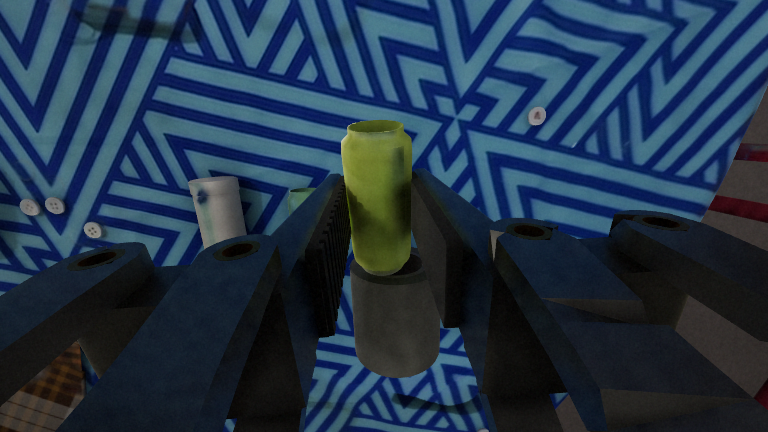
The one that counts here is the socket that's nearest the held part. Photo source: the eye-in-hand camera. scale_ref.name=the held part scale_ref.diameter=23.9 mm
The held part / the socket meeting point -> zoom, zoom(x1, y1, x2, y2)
zoom(250, 80, 520, 350)
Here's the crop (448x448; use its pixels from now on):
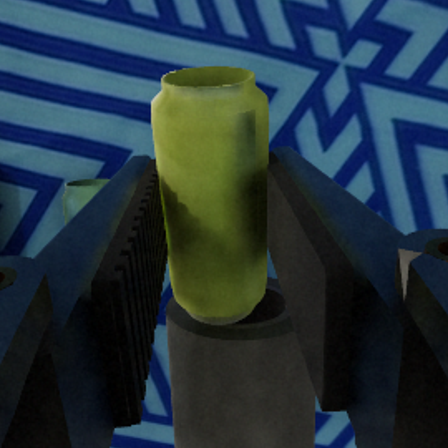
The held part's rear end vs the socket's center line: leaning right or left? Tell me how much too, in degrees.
Left, 1°
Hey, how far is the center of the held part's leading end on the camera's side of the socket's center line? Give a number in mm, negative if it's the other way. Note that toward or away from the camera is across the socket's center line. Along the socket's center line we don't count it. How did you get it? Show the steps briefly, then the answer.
Leading end at (220,300), socket at (241,302)
Gap along the axis ≈ 4.3 mm
Pushed straight in, it lands at (220,315)
Its miss has a component of 11.7 px closer to the camera
Scale that way ≈ 1.66 px/mm
Offset = 11.7 / 1.66 = 7.0 mm
Final answer: 7.0
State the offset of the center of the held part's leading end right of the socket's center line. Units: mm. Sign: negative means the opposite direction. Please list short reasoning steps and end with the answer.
Leading end at (220,300), socket at (241,302)
Gap along the axis ≈ 4.3 mm
Pushed straight in, it lands at (220,315)
Its miss has a component of 21.0 px left
Scale that way ≈ 3.76 px/mm
Offset = 21.0 / 3.76 = 5.6 mm
Final answer: -5.6
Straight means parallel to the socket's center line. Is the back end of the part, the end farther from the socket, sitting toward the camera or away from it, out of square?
Toward the camera
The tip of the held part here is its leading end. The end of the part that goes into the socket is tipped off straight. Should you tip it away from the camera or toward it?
toward
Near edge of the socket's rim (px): (242,324)
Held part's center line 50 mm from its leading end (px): (209,107)
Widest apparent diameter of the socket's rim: 91 px
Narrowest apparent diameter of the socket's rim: 39 px
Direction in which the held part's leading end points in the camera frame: [0.04, 0.86, 0.51]
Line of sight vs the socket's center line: 65°
